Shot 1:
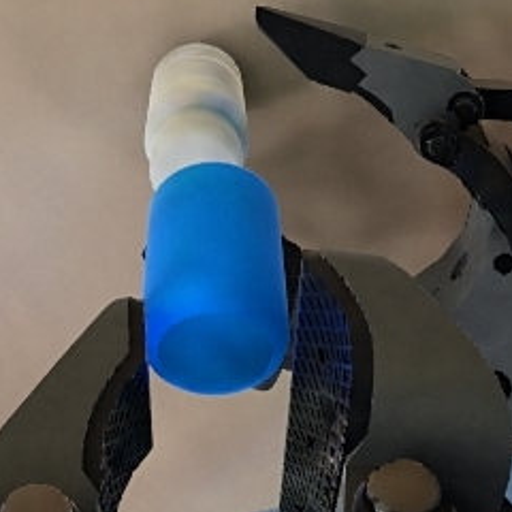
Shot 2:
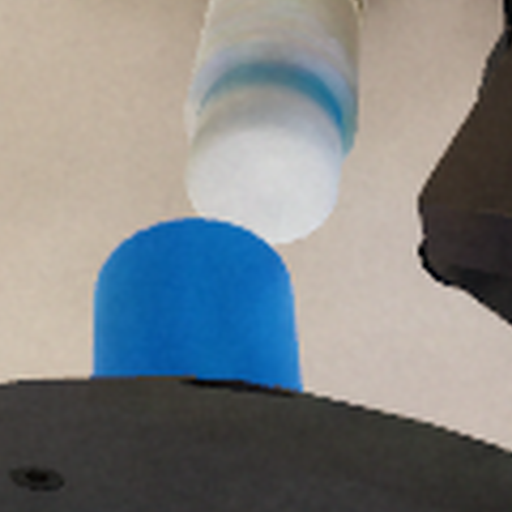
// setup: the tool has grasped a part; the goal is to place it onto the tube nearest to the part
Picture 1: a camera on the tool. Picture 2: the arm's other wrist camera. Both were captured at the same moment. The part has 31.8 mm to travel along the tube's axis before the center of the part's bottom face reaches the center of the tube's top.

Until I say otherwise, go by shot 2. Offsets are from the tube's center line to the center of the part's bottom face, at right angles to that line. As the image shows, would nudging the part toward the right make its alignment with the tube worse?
No

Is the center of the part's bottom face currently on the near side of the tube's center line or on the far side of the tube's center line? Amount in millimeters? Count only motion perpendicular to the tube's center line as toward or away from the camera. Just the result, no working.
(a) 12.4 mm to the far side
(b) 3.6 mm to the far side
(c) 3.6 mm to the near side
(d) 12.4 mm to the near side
c

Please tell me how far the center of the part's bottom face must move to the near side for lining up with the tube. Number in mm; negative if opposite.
-3.6

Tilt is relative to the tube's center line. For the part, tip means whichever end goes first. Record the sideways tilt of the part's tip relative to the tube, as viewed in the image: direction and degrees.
Left, 8.3°

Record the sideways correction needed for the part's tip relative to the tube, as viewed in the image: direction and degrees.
Right, 8.3°
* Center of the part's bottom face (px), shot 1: (213, 215)
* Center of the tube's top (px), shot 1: (197, 173)
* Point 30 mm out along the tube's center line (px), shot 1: (196, 239)
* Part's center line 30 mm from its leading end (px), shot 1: (214, 326)
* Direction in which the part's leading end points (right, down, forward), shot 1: [0.01, -0.69, 0.72]
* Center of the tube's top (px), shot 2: (261, 185)
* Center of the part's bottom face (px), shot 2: (193, 296)
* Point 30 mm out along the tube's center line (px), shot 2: (241, 318)
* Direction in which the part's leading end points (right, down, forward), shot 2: [0.00, -0.67, 0.74]
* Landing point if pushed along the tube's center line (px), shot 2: (220, 157)
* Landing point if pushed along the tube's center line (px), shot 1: (211, 146)

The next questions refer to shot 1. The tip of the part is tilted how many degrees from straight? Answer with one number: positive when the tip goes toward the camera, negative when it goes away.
+8.4°
